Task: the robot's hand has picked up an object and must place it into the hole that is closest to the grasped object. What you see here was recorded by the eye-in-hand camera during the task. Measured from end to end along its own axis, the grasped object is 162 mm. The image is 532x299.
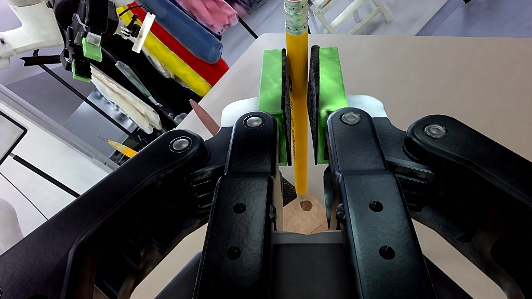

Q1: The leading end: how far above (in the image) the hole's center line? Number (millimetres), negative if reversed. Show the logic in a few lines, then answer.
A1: Leading end at (301, 206), hole at (306, 205)
Gap along the axis ≈ 5.5 mm
Pushed straight in, it lands at (302, 208)
Its miss has a component of 2.1 px down in the image
Scale that way ≈ 1.38 px/mm
Offset = 2.1 / 1.38 = 1.5 mm
Answer: -1.5
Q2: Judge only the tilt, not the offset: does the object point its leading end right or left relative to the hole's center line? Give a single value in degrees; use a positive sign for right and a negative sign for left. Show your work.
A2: Leading end at (301, 206)
50 mm back along its center line: (300, 171)
If it were straight, that would be at (299, 183)
The difference has a component of 1.6 px right
At about 1.79 px/mm, that's 1.6 / 1.79 = 0.9 mm
Its rear end leans asin(0.9 / 50) = 1° that way, so its leading end points left
Answer: -1
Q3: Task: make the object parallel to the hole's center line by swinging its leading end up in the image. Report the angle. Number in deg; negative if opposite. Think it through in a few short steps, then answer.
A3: Leading end at (301, 206)
50 mm back along its center line: (300, 171)
If it were straight, that would be at (299, 183)
The difference has a component of 12.8 px up in the image
At about 1.68 px/mm, that's 12.8 / 1.68 = 7.6 mm
Its rear end leans asin(7.6 / 50) = 9° that way, so its leading end points down in the image
Answer: +9
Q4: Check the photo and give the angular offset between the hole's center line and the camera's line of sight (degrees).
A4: 14
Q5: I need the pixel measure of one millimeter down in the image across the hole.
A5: 1.4
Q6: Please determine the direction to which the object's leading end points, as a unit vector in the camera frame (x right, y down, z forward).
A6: [0.10, 0.54, 0.83]
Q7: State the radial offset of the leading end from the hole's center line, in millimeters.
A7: 3.7
